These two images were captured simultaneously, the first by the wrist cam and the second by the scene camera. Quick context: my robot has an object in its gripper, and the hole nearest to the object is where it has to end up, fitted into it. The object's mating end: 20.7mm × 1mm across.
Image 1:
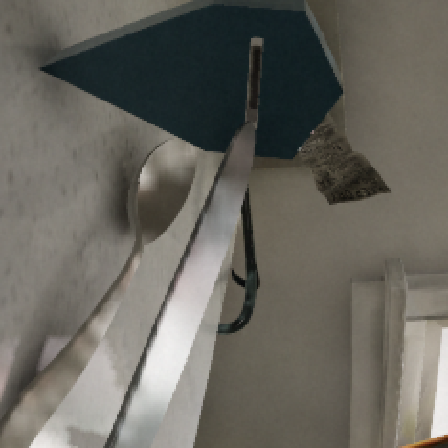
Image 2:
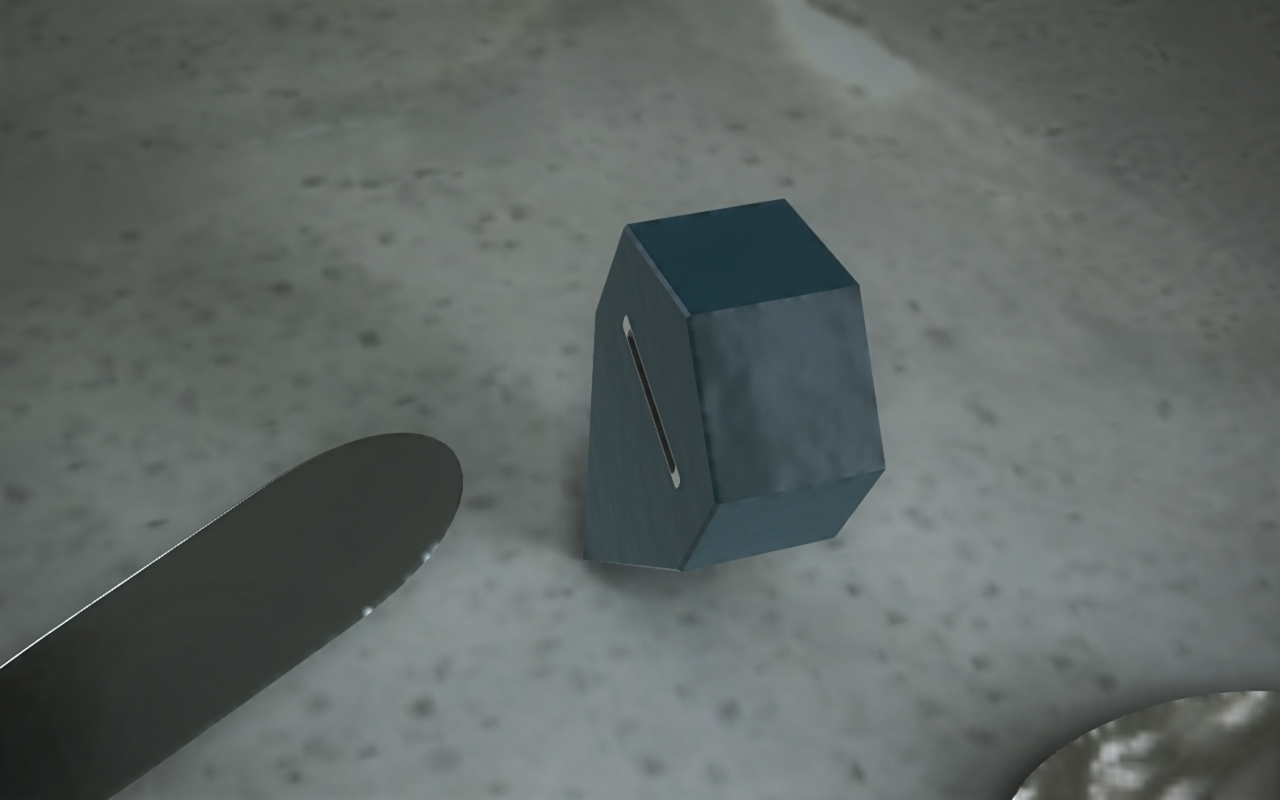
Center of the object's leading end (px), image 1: (253, 131)
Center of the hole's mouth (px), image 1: (253, 84)
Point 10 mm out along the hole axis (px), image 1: (251, 95)
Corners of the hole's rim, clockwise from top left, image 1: (251, 44), (261, 45), (256, 122), (246, 122)
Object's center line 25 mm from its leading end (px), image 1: (225, 206)
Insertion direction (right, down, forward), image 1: [0.20, -0.46, 0.86]
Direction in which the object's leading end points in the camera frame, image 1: [0.34, -0.73, 0.59]
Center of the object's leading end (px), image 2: (453, 452)
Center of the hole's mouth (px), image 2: (650, 400)
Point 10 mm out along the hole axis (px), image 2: (583, 413)
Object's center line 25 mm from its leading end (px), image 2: (298, 559)
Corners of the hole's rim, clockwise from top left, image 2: (630, 327), (676, 467), (671, 476), (626, 336)
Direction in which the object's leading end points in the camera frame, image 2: [0.79, -0.56, 0.26]
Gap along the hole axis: 30 mm
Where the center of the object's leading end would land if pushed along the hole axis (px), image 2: (659, 412)
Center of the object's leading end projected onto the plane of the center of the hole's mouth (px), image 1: (260, 94)
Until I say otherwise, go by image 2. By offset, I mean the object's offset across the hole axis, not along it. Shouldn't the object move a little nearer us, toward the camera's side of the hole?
No
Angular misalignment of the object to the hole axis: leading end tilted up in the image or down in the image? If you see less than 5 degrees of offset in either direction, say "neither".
Up
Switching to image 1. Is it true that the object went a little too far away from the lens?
Yes
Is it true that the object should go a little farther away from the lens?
No
